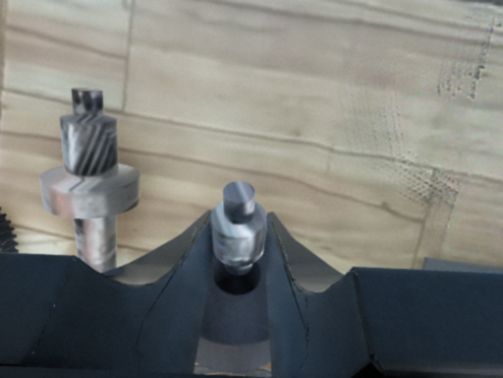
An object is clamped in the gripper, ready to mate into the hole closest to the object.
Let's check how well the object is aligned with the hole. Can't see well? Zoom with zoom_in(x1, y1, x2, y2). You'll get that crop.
zoom_in(150, 150, 370, 370)
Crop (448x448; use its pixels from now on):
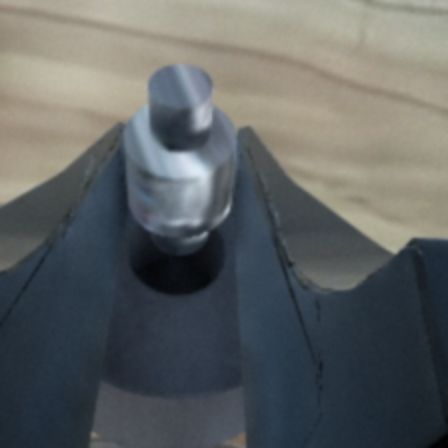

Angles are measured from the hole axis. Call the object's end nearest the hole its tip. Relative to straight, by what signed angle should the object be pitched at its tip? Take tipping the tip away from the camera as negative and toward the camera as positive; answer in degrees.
-2°

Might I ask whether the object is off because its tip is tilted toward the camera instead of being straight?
Yes

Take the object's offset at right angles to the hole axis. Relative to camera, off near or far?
Near

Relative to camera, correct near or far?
Far
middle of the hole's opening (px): [176, 250]
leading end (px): [179, 230]
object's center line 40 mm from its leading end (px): [180, 97]
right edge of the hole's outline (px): [225, 255]
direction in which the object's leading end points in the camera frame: [-0.03, 0.76, 0.65]
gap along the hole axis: 14.9 mm
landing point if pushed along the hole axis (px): [176, 267]
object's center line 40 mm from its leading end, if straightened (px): [193, 105]
